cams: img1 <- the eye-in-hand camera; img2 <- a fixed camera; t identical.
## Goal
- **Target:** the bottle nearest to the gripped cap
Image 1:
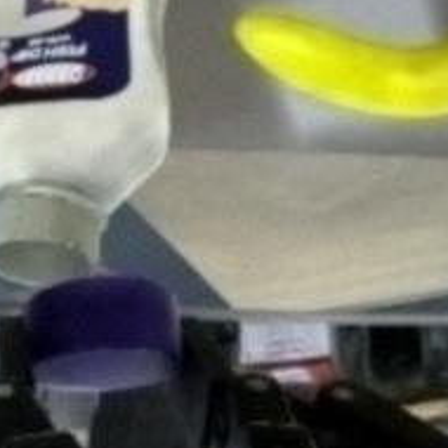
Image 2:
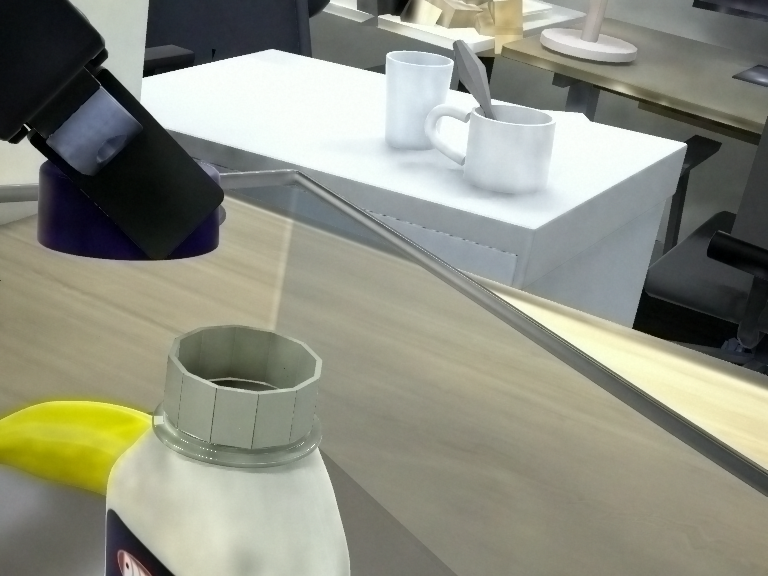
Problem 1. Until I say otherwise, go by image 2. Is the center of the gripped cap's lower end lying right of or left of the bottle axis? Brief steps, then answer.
Leading end at [128, 241], bottle at [246, 357]
Gap along the axis ≈ 22.0 mm
Pushed straight on, it lands at [121, 327]
Its miss has a component of 128.1 px left
Scale that way ≈ 4.28 px/mm
Offset = 128.1 / 4.28 = 29.9 mm
Answer: Left
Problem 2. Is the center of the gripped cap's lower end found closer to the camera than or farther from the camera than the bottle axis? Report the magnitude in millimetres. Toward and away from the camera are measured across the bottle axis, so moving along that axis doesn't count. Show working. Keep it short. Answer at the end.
Image 2: leading end at [128, 241], bottle at [246, 357]
Image 1: leading end at [98, 307], bottle at [39, 264]
Let g be the gap along the axis, d the offset away from image 2's camera, and s the offset to the right in image 2
s ≈ -30.0 mm
In image 2 it looks 23.3 mm out along the axis: 0.9 g + 0.44 d + 0.02 s = 23.3
In image 1 it looks 17.0 mm across the axis (right is positive): 0.97 d - 0.26 s = 17.0
Solving: g = 21.9 mm, d = 9.5 mm
Answer: 9.5 mm farther
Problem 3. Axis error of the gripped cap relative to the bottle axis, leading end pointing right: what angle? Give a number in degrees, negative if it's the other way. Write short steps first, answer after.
Leading end at [128, 241]
10 mm back along its center line: [130, 199]
If it were straight, that would be at [132, 201]
The difference has a component of 2.4 px left
At about 4.43 px/mm, that's 2.4 / 4.43 = 0.5 mm
Its tail end leans asin(0.5 / 10) = 3° that way, so its leading end points right
Answer: 3
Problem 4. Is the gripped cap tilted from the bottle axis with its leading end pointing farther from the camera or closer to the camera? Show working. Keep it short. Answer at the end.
Leading end at [128, 241]
10 mm back along its center line: [130, 199]
If it were straight, that would be at [132, 201]
The difference has a component of 2.3 px farther from the camera
At about 1.5 px/mm, that's 2.3 / 1.5 = 1.5 mm
Its tail end leans asin(1.5 / 10) = 9° that way, so its leading end points closer to the camera
Answer: Closer
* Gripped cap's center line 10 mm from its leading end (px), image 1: [101, 344]
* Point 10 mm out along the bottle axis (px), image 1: [35, 293]
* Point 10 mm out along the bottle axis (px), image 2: [251, 318]
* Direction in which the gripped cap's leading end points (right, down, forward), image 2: [-0.08, 0.97, 0.24]
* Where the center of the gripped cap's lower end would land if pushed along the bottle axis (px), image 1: [105, 233]
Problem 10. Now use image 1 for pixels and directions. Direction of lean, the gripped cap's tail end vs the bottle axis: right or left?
Right
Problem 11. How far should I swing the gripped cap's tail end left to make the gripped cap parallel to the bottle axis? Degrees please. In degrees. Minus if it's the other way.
9
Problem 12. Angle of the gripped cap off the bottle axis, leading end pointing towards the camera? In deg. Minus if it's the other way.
0
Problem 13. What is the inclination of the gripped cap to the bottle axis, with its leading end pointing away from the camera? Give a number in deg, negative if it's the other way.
0
